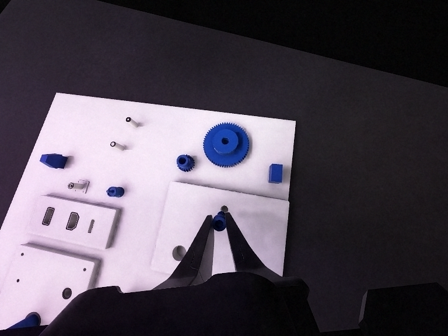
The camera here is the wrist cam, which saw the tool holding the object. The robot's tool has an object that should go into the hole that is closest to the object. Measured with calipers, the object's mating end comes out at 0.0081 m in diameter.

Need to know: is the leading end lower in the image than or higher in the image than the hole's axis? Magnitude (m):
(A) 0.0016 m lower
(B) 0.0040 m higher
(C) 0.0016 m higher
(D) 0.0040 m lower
D
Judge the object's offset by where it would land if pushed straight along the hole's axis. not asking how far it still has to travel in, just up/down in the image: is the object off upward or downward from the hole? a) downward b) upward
a
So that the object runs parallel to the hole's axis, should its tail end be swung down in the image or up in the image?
Up
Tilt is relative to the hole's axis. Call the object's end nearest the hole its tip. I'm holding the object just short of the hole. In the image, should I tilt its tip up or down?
Down
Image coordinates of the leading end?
(221, 214)
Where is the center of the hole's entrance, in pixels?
(224, 209)
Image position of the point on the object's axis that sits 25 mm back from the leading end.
(219, 222)
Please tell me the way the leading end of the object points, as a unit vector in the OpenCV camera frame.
[0.04, 0.02, 1.00]
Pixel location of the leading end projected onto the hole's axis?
(222, 210)
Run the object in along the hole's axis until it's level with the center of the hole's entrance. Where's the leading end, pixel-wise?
(223, 212)
